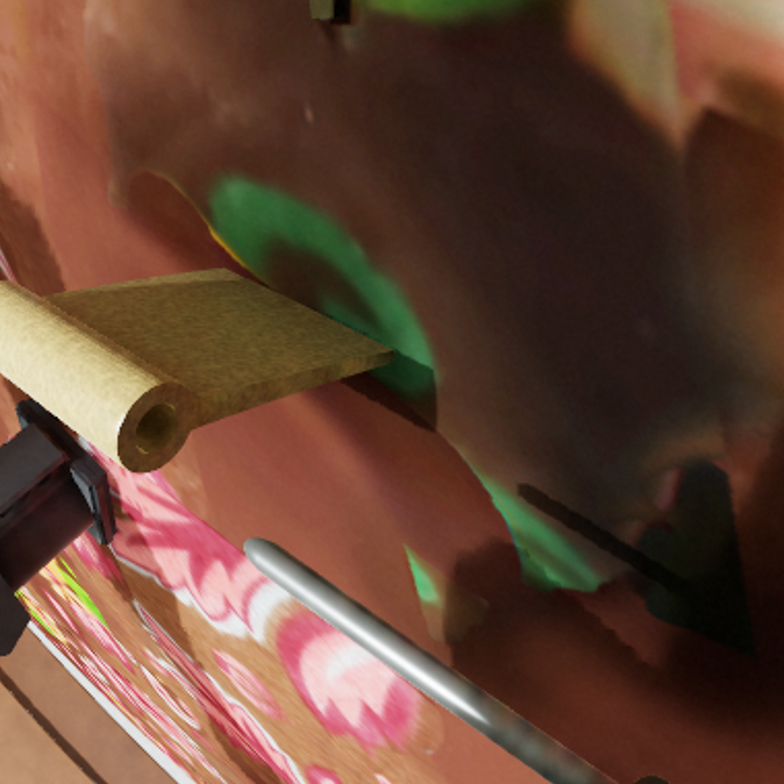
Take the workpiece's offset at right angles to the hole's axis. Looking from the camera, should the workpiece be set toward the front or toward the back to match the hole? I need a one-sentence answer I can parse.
It should be set toward the front.

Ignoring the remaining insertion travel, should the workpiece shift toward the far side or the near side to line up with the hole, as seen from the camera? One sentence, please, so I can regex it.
It should shift toward the near side.

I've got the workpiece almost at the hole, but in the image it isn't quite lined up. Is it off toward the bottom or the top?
bottom

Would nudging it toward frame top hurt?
No

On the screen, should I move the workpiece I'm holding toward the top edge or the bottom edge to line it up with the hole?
top
